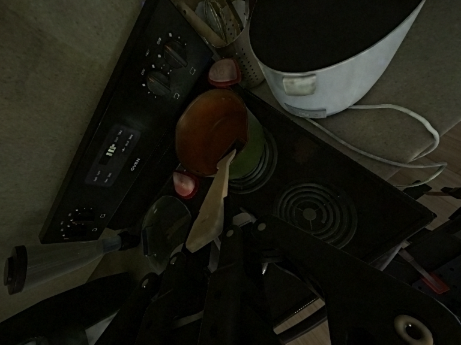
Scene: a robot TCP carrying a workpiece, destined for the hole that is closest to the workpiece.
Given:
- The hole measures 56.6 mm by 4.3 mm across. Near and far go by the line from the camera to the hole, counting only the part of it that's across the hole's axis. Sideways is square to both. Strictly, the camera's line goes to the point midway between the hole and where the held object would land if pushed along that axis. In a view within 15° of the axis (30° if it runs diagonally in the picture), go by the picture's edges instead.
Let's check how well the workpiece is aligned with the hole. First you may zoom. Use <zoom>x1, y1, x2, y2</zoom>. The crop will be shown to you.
<zoom>170, 130, 270, 230</zoom>
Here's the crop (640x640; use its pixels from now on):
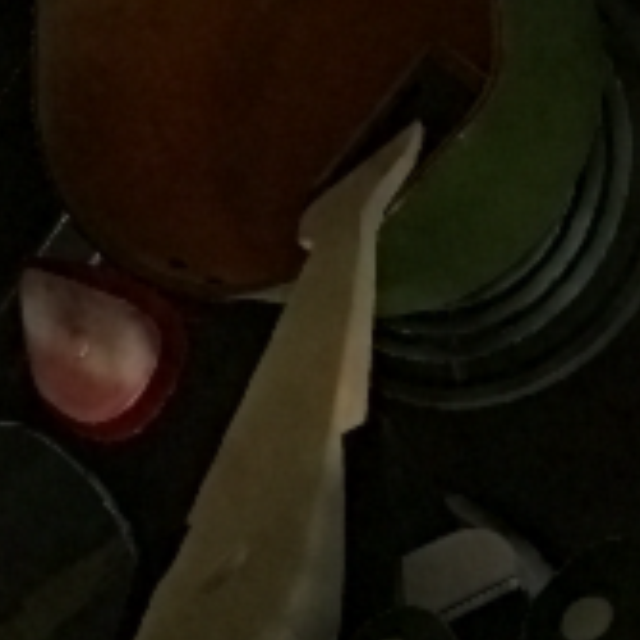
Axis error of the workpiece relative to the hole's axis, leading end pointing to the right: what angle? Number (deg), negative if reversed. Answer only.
-0.9
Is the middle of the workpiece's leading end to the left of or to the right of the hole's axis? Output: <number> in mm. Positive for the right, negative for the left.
0
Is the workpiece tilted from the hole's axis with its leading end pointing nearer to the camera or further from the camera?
Further
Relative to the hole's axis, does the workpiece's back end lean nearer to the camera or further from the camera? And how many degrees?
Nearer, 10.1°
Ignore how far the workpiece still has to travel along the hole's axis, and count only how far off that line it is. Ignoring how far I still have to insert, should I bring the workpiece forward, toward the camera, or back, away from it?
I should bring it forward.
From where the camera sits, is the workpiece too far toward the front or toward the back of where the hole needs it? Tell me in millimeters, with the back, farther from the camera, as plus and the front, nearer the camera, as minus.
+5 mm
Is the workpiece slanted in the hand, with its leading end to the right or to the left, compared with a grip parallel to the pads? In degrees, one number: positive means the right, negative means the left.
+0.4
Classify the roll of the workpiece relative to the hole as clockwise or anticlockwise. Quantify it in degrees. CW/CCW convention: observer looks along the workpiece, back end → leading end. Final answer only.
Clockwise, 12.8°
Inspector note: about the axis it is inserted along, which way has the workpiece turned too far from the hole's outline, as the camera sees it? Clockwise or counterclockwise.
clockwise
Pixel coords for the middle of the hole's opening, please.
[376, 137]
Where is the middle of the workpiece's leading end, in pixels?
[365, 163]
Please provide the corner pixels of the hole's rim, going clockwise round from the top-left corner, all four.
[415, 82], [423, 89], [340, 190], [332, 183]
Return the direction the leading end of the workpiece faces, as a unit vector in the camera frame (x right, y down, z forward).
[0.03, -0.28, 0.96]
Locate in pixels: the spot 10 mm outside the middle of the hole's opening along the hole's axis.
[373, 145]
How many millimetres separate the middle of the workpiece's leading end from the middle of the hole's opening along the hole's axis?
Can't tell exactly at this size: probably 6 to 46 mm. A closer look would settle it.
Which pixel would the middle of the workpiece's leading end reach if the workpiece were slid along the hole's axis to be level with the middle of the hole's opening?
[372, 147]
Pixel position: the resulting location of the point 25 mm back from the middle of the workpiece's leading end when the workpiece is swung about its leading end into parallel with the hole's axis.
[356, 185]
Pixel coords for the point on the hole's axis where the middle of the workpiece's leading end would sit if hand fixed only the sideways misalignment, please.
[370, 153]
